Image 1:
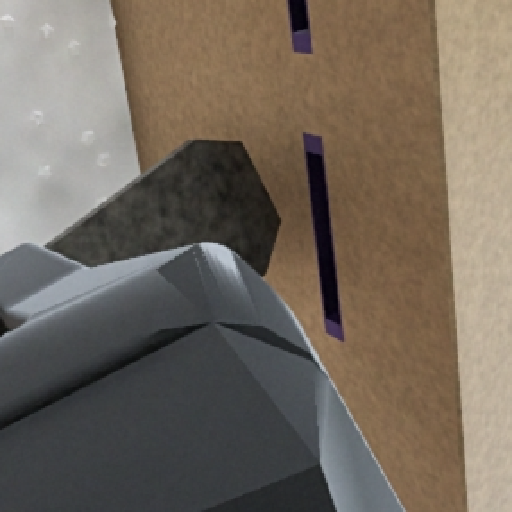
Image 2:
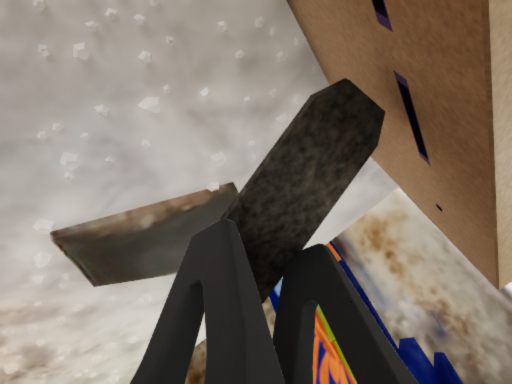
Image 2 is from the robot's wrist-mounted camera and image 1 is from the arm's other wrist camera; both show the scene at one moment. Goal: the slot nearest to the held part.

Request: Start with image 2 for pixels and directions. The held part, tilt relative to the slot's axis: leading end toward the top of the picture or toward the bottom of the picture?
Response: up
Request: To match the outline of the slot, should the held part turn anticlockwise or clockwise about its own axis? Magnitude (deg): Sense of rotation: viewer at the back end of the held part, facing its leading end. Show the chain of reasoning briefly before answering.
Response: Across its leading end, its midline runs from (344, 76) to (385, 112)
Matched to the slot, that would run from (348, 78) to (381, 110)
So it's rolled about 9° anticlockwise
So: 9 deg clockwise
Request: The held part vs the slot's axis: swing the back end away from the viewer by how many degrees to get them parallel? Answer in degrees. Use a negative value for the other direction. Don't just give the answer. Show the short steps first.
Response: If it were straight, the held part would be seen about 78° from end-on
It's seen about 83° from end-on
Its back end leans 83 - 78 = 5° away from the viewer, so its leading end points toward the viewer
So: -5
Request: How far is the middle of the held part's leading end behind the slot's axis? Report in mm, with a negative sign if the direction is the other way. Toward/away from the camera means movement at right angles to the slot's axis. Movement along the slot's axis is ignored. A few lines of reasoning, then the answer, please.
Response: Image 2: leading end at (366, 95), slot at (414, 124)
Image 1: leading end at (258, 181), slot at (323, 240)
Let g be the gap along the axis, d the offset away from image 2's camera, and s the offset downward in image 2
s ≈ -13.1 mm
In image 2 it looks 4.6 mm out along the axis: 0.97 g + 0.26 d + 0.02 s = 4.6
In image 1 it looks -13.3 mm across the axis (down is positive): 0.38 d + 0.92 s = -13.3
Solving: g = 5.9 mm, d = -3.3 mm
So: -3.3
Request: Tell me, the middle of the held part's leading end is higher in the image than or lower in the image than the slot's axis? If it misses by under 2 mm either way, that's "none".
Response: higher
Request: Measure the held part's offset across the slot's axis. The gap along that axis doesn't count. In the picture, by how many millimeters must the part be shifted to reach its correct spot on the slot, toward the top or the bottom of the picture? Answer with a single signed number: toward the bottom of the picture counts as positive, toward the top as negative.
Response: +13.1 mm
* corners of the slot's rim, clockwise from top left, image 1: (306, 151), (322, 155), (340, 325), (325, 317)
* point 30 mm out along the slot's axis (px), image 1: (173, 301)
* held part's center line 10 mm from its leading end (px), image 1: (220, 214)
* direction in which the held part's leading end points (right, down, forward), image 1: [0.72, -0.54, 0.44]
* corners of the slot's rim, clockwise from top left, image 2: (397, 80), (407, 88), (428, 159), (419, 151)
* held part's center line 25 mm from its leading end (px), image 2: (307, 175)
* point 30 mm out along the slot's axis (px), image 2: (319, 194)
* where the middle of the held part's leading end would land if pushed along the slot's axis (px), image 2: (385, 80)
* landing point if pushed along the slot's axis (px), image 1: (284, 172)
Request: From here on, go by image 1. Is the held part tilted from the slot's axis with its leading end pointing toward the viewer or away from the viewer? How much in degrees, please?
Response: 3 deg away
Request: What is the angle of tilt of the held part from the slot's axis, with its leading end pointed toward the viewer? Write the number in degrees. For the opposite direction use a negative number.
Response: -3
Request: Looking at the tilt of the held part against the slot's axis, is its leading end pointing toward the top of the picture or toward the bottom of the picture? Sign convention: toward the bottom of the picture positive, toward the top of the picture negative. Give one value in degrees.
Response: -18
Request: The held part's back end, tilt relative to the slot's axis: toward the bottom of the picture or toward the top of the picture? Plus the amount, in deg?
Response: 18 deg down
